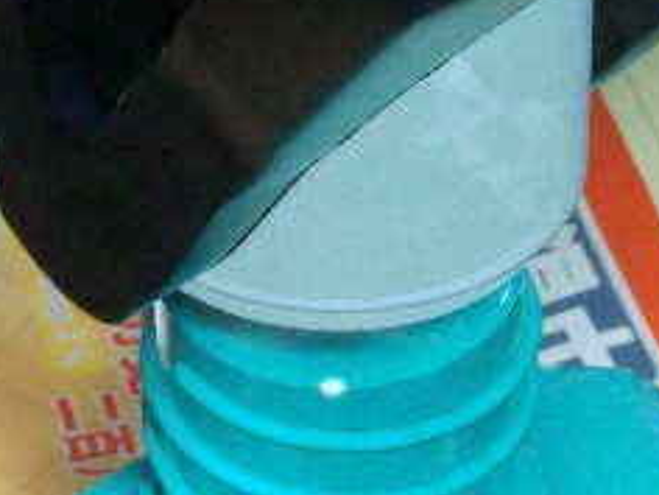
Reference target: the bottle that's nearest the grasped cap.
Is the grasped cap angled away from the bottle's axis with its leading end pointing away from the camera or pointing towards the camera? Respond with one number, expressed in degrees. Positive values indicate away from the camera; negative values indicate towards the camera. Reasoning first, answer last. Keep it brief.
Leading end at (335, 193)
10 mm back along its center line: (338, 75)
If it were straight, that would be at (333, 84)
The difference has a component of 9.4 px away from the camera
At about 9.82 px/mm, that's 9.4 / 9.82 = 1.0 mm
Its top leans asin(1.0 / 10) = 6° that way, so its leading end points towards the camera
Answer: -6
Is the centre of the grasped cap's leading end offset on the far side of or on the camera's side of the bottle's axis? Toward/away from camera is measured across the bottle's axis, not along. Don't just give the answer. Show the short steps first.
Leading end at (335, 193), bottle at (339, 246)
Gap along the axis ≈ 7.5 mm
Pushed straight on, it lands at (335, 271)
Its miss has a component of 25.3 px towards the camera
Scale that way ≈ 9.86 px/mm
Offset = 25.3 / 9.86 = 2.6 mm
Answer: camera's side
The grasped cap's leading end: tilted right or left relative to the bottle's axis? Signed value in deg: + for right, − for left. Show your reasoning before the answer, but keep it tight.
Leading end at (335, 193)
10 mm back along its center line: (338, 75)
If it were straight, that would be at (333, 84)
The difference has a component of 4.5 px right
At about 14.8 px/mm, that's 4.5 / 14.8 = 0.3 mm
Its top leans asin(0.3 / 10) = 2° that way, so its leading end points left
Answer: -2
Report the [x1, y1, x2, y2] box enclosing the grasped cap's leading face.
[117, 66, 552, 330]
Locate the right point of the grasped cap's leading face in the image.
(552, 195)
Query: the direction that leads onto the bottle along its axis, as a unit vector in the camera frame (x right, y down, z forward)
[-0.04, 0.75, 0.66]
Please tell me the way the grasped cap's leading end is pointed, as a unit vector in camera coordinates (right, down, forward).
[-0.06, 0.81, 0.58]
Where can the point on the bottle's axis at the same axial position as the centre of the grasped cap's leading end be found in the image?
(339, 167)
